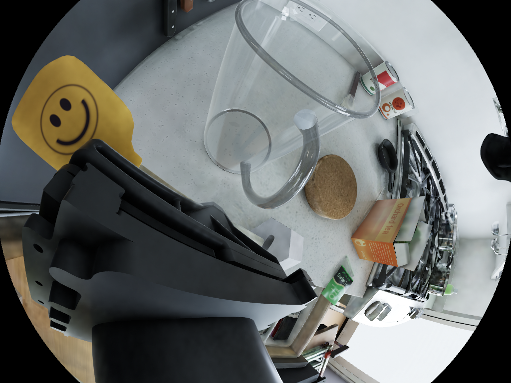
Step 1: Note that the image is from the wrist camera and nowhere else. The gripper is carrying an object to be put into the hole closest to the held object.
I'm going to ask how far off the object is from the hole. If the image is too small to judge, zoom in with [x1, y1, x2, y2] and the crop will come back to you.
[220, 190, 320, 290]
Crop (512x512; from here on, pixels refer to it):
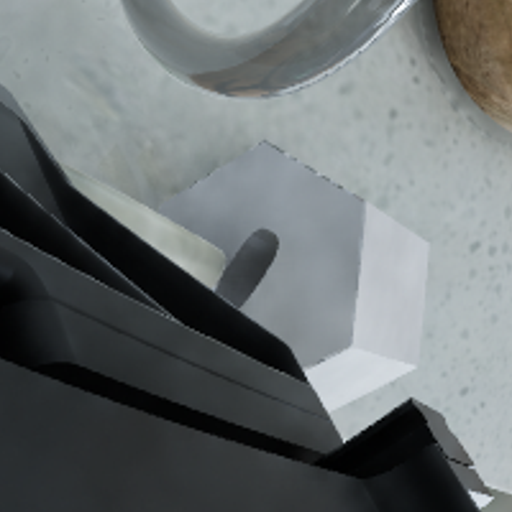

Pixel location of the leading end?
[203, 286]

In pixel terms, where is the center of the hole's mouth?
[246, 270]

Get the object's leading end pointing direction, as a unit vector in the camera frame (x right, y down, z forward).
[0.50, 0.49, 0.71]

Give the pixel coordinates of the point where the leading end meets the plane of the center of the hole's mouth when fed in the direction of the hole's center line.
[226, 294]

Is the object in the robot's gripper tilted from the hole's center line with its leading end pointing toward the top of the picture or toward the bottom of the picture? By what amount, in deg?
4° down

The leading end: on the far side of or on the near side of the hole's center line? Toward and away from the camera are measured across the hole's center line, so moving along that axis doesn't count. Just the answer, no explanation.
Far side

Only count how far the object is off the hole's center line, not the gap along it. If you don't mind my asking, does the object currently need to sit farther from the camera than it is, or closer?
closer

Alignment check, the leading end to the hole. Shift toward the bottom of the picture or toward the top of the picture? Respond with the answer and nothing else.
Up

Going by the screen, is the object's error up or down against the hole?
The error is down on the screen.
